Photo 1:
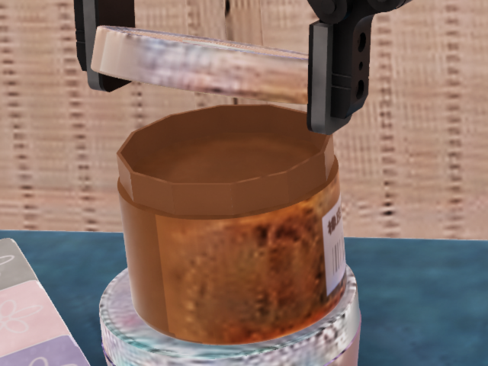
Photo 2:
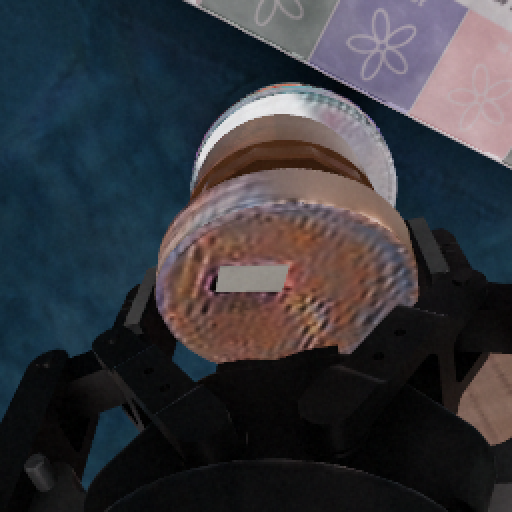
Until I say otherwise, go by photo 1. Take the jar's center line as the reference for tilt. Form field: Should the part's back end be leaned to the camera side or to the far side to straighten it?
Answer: The back end should be leaned 15° to the camera side.
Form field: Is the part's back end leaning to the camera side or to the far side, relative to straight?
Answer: The back end leans 15° to the far side.
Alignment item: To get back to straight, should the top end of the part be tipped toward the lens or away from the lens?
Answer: The top end should be tipped 15° toward the lens.
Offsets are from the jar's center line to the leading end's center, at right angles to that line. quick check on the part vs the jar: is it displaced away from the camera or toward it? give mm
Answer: toward the camera, 3.6 mm
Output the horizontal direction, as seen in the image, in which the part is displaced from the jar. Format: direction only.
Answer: left
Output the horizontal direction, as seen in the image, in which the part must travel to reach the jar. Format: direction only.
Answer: right
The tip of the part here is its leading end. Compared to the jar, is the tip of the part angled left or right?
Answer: Left.
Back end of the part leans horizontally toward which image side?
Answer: Right
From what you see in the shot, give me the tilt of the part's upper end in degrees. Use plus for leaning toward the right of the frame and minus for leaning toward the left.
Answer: 14°
